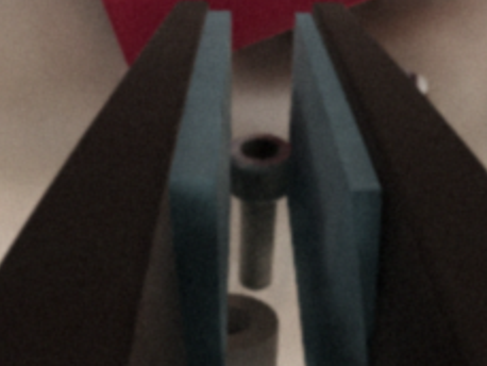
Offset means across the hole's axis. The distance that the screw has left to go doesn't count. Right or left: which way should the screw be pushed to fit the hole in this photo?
It should be pushed to the left.

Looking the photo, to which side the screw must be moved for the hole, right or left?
Left

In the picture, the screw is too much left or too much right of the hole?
Too much right

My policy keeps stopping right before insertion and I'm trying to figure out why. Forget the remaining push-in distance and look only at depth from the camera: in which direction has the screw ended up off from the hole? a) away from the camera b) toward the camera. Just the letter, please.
a

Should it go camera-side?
Yes.

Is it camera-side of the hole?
No.

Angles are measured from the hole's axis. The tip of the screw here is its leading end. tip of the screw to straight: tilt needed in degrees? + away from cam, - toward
-15.9°

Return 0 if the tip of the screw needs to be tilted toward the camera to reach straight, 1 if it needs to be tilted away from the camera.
0
